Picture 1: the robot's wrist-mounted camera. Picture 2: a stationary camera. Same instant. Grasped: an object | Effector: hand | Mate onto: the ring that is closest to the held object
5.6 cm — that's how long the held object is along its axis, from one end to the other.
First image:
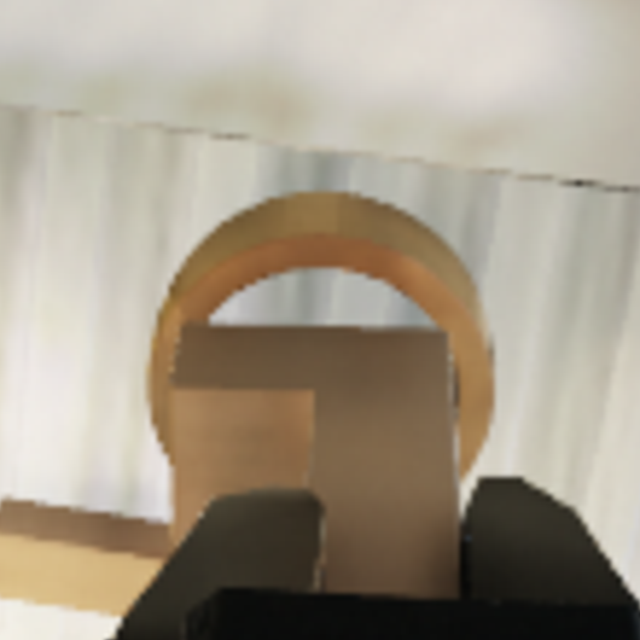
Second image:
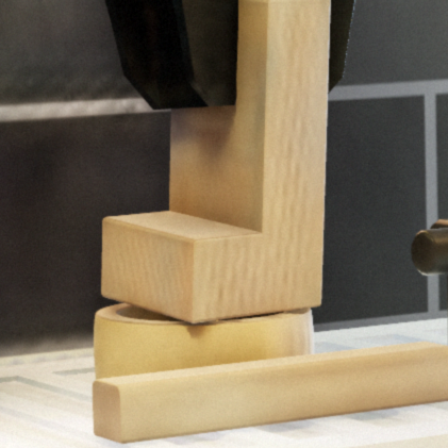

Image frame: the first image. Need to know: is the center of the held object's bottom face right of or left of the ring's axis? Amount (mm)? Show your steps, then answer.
Leading end at (313, 431), ring at (320, 396)
Gap along the axis ≈ 2.2 mm
Pushed straight on, it lands at (313, 423)
Its miss has a component of 5.6 px left
Scale that way ≈ 8.78 px/mm
Offset = 5.6 / 8.78 = 0.6 mm
=> Left, 0.6 mm
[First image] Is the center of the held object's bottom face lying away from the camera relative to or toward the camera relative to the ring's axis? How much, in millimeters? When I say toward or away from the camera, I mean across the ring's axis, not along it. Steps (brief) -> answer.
The first image: leading end at (313, 431), ring at (320, 396)
The second image: leading end at (210, 301), ring at (203, 311)
Let g be the gap along the axis, d the offset away from the first image's camera, and s the offset to the right in the first image
s ≈ -0.6 mm
In the first image it looks 4.0 mm out along the axis: 0.43 g + 0.9 d = 4.0
In the second image it looks 1.7 mm out along the axis: 0.99 g - 0.11 d + 0.07 s = 1.7
Solving: g = 2.1 mm, d = 3.4 mm
=> Away, 3.4 mm
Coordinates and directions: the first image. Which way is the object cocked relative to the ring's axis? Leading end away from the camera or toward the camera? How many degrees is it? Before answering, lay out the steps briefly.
If it were straight, the object would be seen about 27° from end-on
It's seen about 32° from end-on
Its rear end leans 32 - 27 = 5° away from the camera, so its leading end points toward the camera
=> Toward, 5°
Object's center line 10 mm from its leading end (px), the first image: (310, 479)
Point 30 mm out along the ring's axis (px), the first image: (314, 525)
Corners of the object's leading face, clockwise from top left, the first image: (180, 319), (449, 326), (438, 536), (185, 529)
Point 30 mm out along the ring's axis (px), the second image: (198, 148)
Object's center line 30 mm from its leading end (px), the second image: (214, 138)
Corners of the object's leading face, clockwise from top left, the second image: (99, 297), (227, 281), (322, 306), (191, 324)
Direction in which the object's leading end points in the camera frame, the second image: [-0.02, 0.99, 0.17]
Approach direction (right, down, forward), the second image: [0.03, 1.00, 0.10]
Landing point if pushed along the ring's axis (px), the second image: (211, 313)
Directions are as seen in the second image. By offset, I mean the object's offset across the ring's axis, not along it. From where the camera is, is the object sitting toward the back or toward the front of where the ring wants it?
front
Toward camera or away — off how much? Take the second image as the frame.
3.2 mm toward the camera.
